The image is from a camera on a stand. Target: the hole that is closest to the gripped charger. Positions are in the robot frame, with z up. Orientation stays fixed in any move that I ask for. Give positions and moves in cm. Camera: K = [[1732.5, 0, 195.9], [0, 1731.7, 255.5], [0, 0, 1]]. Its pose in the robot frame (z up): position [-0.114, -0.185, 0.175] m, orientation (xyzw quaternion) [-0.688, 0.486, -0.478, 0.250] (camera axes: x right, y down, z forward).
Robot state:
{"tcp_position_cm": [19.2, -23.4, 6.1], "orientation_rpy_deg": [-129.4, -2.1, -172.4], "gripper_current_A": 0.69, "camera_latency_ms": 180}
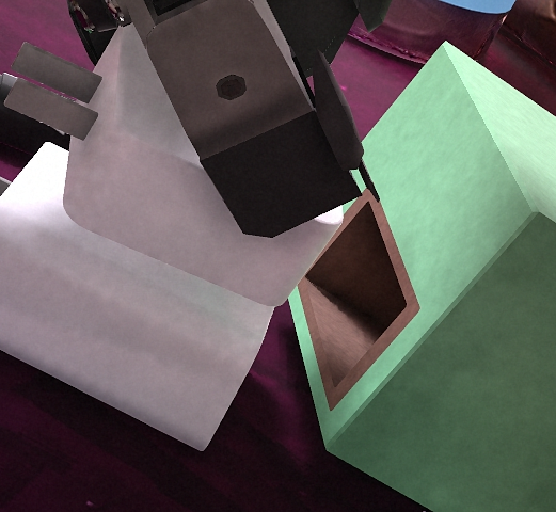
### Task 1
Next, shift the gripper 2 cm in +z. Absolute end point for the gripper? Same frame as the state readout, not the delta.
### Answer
[19.2, -23.4, 8.1]

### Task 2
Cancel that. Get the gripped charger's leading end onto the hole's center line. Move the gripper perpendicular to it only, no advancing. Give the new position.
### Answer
[20.2, -23.0, 4.7]

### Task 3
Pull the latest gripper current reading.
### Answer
0.69 A
